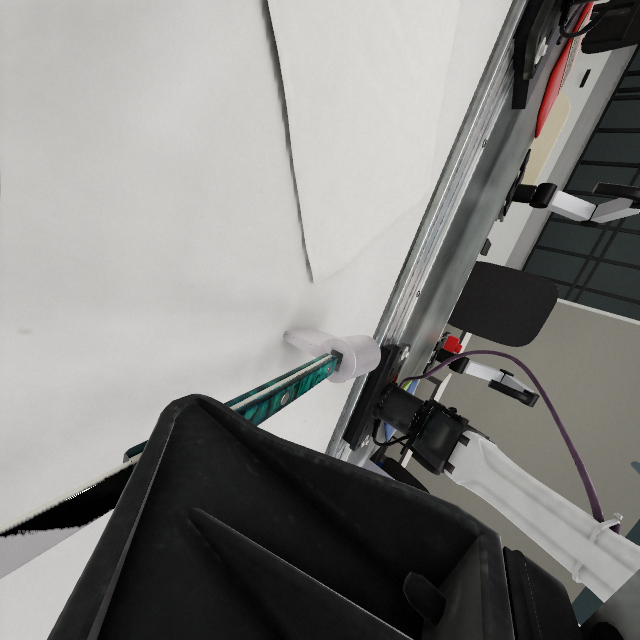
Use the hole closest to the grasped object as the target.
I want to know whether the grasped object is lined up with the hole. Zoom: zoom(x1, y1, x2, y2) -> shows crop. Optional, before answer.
zoom(260, 320, 360, 420)
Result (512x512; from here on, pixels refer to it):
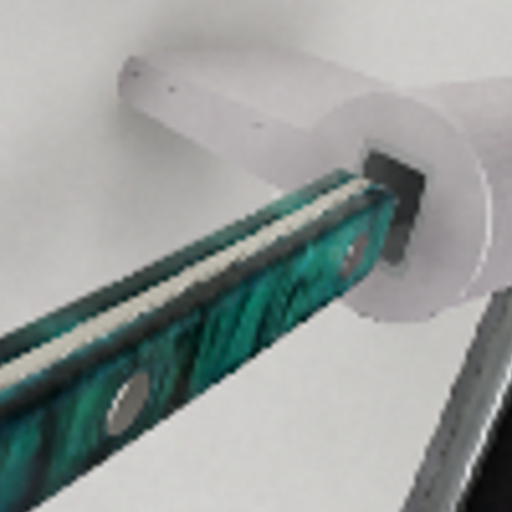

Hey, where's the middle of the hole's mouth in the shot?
[384, 207]

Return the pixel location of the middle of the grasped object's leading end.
[364, 214]

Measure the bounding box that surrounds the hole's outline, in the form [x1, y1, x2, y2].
[340, 146, 429, 268]

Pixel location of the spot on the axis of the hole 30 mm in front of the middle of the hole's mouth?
[246, 241]

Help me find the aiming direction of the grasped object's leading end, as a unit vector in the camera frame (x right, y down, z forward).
[0.46, -0.10, 0.88]

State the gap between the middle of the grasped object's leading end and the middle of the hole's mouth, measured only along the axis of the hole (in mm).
7.6

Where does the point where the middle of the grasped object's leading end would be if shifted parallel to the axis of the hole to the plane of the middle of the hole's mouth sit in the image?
[394, 206]

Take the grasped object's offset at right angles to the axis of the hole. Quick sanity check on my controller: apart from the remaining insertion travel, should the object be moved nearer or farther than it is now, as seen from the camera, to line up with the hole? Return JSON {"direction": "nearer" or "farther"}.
{"direction": "farther"}

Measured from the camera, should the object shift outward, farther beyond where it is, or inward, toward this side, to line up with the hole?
Outward

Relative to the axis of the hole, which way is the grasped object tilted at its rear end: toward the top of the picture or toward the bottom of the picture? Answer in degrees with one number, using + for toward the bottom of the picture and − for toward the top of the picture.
7

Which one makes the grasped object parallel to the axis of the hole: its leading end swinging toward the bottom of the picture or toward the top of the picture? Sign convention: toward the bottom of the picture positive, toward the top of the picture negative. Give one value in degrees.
7

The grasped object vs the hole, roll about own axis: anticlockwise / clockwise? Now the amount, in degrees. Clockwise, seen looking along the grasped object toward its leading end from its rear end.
3° clockwise

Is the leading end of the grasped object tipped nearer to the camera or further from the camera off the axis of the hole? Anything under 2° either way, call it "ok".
further

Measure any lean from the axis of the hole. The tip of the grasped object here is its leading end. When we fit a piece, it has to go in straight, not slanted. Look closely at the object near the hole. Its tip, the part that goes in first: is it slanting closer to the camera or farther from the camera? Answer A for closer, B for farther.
B

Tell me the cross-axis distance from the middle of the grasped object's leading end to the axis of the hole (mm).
1.6
